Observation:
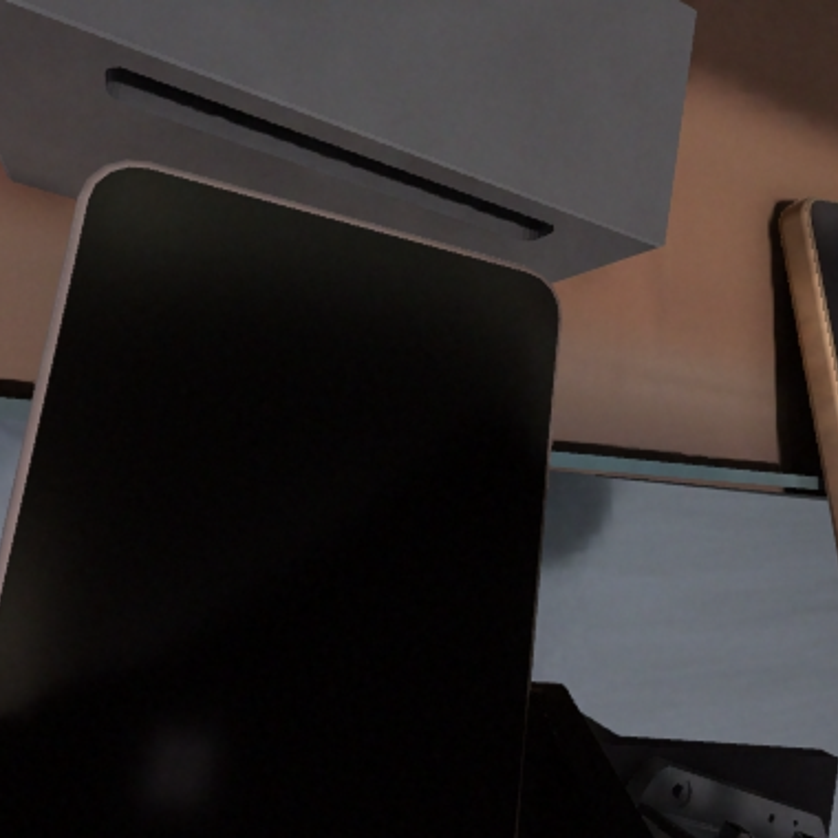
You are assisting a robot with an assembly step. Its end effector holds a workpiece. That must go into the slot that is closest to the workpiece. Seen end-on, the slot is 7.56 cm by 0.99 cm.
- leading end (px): [349, 224]
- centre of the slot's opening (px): [354, 168]
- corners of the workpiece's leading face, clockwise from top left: [115, 145], [552, 268], [526, 284], [120, 176]
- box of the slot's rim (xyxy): [105, 67, 551, 241]
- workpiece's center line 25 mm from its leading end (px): [326, 381]
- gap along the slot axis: 10.9 mm
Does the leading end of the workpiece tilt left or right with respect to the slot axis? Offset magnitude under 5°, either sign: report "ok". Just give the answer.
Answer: ok
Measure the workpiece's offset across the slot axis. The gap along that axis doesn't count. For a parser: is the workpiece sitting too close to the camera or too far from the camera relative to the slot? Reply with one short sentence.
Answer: It is too close to the camera.
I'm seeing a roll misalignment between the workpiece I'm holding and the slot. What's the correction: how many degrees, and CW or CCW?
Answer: 5° CW
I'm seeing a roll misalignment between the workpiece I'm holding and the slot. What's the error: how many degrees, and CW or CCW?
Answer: 5° CCW
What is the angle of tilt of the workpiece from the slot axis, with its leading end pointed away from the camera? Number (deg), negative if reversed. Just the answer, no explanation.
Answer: 5
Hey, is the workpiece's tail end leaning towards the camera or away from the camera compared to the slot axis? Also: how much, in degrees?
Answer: 5° towards
